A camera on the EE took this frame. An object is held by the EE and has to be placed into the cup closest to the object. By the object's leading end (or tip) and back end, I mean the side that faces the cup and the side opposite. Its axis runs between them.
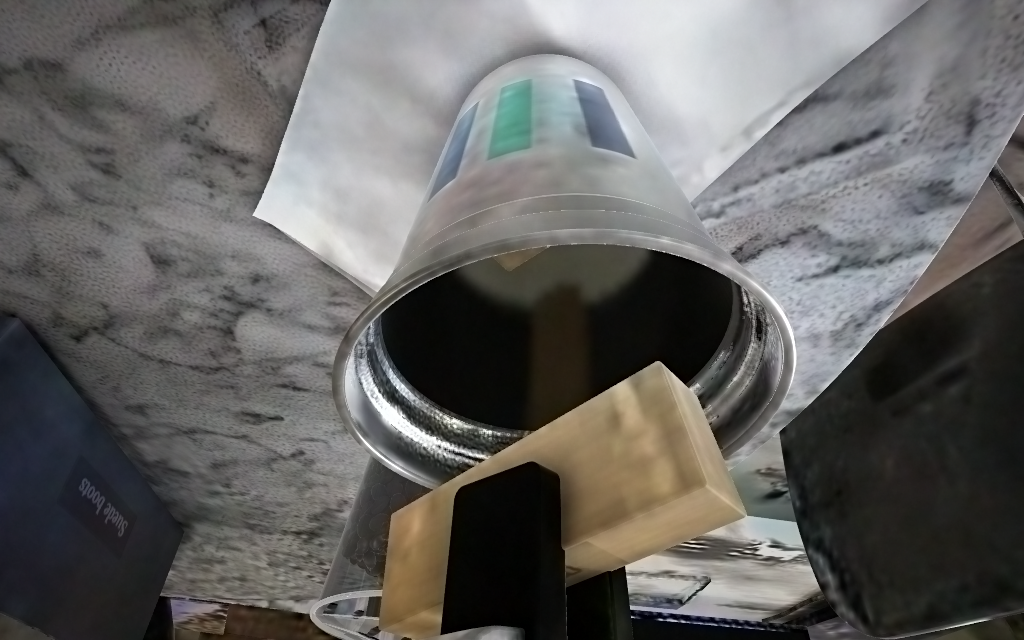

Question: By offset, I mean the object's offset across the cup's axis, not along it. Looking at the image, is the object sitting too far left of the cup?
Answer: Yes

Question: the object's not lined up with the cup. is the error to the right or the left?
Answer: to the left

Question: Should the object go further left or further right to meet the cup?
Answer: right

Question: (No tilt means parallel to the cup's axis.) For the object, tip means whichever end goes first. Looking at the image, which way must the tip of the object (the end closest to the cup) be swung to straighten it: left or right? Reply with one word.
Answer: right

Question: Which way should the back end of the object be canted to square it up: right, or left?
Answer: It should be canted left.

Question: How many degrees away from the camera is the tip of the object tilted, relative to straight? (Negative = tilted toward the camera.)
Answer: 4°

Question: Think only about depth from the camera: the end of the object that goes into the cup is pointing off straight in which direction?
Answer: Away from the camera

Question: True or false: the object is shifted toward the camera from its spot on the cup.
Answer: False

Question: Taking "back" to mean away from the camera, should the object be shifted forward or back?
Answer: forward

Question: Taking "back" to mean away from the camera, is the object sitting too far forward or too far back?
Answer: too far back
